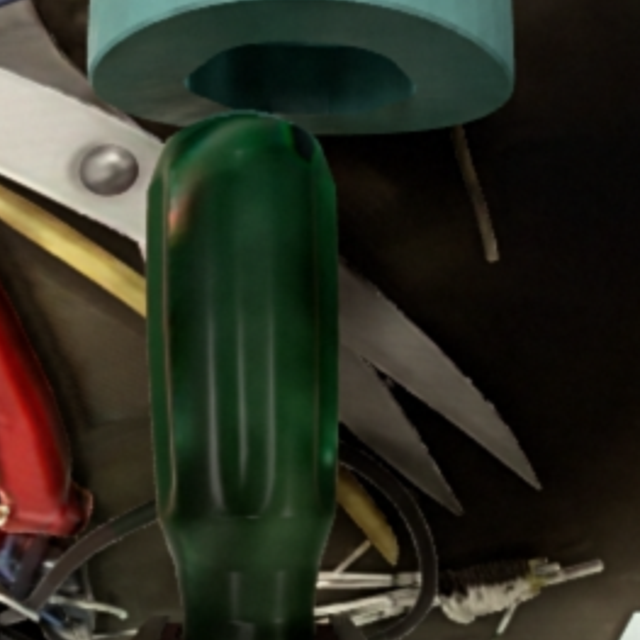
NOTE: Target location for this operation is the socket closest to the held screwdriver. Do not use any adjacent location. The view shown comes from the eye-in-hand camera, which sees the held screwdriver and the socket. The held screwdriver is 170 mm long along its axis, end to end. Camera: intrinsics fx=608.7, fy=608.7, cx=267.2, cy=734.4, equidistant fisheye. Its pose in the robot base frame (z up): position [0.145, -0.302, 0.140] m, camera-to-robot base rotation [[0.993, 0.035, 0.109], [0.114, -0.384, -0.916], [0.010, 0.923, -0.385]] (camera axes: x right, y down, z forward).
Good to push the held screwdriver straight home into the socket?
No. Tilt the held screwdriver's back end 17 degrees away from the viewer, pivoting on its leading end. Shift the held screwdriver 8.4 mm to the right and 8.9 mm toward the viewer. Then slide it straight in.
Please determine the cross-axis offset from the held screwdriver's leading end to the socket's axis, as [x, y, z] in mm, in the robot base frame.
[7.8, 5.2, 7.9]
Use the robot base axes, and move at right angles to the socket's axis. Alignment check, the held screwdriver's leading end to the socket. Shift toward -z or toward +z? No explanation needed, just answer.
+z
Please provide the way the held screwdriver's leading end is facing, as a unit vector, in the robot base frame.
[-0.09, 0.70, -0.71]
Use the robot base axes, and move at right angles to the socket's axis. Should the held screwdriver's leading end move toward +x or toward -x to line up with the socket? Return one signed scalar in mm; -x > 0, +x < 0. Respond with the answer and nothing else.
-7.8
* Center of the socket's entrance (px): x=300, y=83
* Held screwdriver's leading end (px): x=241, y=130
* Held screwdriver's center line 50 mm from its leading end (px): x=244, y=422
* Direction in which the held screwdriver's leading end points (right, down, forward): [-0.01, -0.93, -0.38]
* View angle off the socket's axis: 67 degrees
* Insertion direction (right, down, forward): [0.00, -0.78, -0.63]
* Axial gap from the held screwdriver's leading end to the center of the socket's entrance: 5.3 mm
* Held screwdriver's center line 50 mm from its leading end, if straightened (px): x=242, y=420
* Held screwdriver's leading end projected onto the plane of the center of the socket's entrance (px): x=241, y=102
